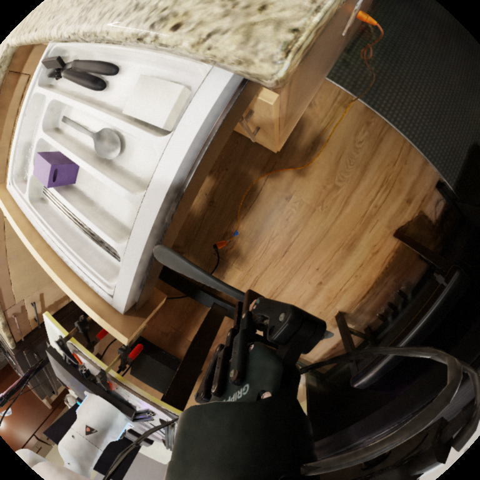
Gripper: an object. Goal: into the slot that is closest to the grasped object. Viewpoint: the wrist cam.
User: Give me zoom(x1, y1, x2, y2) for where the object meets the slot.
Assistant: zoom(0, 50, 270, 320)
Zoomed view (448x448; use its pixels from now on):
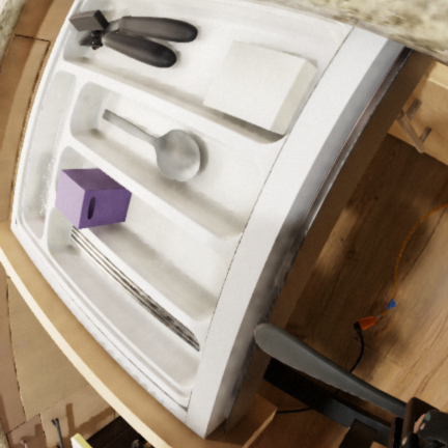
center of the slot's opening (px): [91, 208]
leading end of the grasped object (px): [255, 329]
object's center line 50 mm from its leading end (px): [329, 372]
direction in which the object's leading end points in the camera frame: [-0.86, -0.50, -0.14]
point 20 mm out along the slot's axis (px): [102, 217]
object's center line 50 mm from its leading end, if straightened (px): [326, 376]
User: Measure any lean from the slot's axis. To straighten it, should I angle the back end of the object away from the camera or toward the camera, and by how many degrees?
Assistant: Toward the camera, 8 degrees
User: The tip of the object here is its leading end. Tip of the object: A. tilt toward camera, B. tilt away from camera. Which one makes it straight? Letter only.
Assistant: B
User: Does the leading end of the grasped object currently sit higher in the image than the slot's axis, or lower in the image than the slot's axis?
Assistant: higher
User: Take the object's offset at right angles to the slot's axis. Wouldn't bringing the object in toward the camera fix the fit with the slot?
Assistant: No
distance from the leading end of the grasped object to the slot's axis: 0.014 m
